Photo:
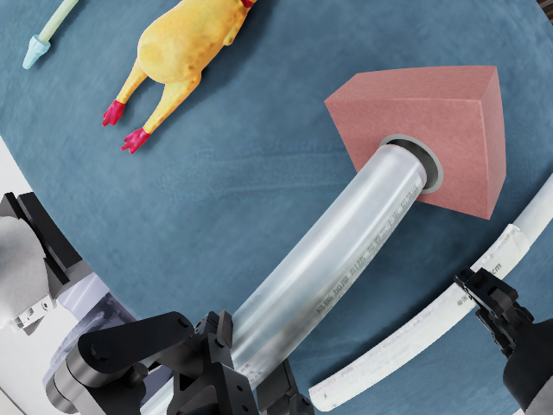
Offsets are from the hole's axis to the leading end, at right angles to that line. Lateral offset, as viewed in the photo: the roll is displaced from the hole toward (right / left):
Left

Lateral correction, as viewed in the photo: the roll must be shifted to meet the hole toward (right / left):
Right

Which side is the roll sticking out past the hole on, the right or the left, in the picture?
left

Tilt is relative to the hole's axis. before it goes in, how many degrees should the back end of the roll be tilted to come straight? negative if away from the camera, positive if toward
+6°

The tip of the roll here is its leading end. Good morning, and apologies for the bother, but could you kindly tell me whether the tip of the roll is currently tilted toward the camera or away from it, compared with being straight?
Toward

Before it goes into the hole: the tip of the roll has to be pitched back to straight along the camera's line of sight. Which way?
Away from the lens
